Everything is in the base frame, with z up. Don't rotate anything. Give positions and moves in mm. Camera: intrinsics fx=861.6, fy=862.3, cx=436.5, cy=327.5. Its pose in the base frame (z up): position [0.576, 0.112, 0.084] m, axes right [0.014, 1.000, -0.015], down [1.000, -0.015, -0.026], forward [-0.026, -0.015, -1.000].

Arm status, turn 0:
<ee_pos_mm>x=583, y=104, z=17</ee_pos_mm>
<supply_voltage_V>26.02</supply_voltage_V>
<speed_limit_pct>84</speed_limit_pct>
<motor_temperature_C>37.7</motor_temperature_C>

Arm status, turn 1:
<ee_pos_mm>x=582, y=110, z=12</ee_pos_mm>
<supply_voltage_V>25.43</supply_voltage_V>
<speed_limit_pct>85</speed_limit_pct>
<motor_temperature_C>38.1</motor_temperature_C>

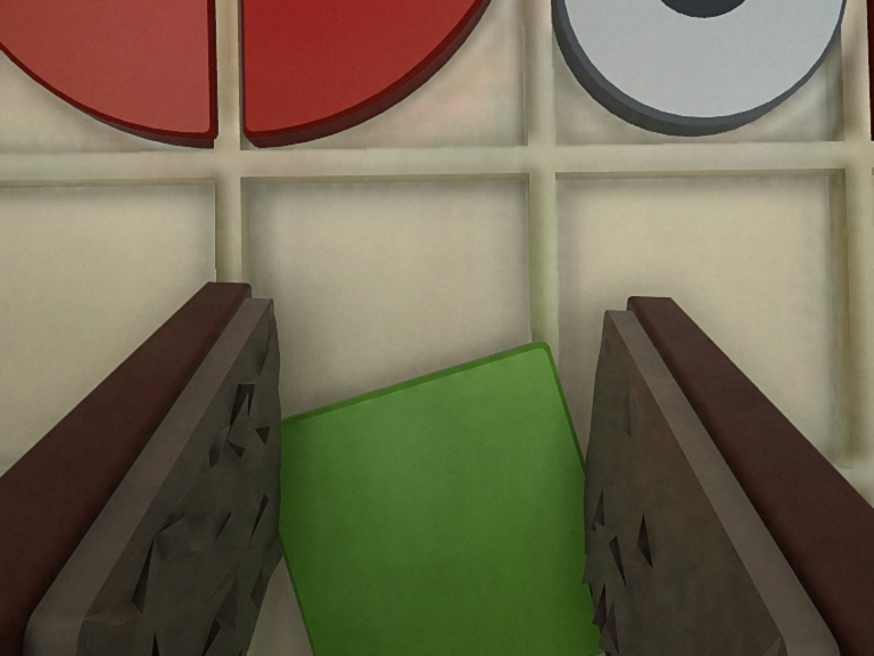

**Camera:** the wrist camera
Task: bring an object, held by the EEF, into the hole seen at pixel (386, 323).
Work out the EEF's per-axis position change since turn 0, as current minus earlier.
x=-1, y=6, z=-5
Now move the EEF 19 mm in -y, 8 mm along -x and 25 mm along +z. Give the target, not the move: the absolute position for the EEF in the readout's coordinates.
x=574, y=91, z=37
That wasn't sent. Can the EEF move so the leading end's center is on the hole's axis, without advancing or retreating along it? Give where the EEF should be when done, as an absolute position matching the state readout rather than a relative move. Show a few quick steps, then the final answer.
Now at x=582, y=110, z=12
Move by x=-18, y=-5, z=0
x: 582 - 18 = 564
y: 110 - 5 = 105
z: 12 + 0 = 12
Answer: x=564, y=105, z=12
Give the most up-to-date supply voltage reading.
25.43 V
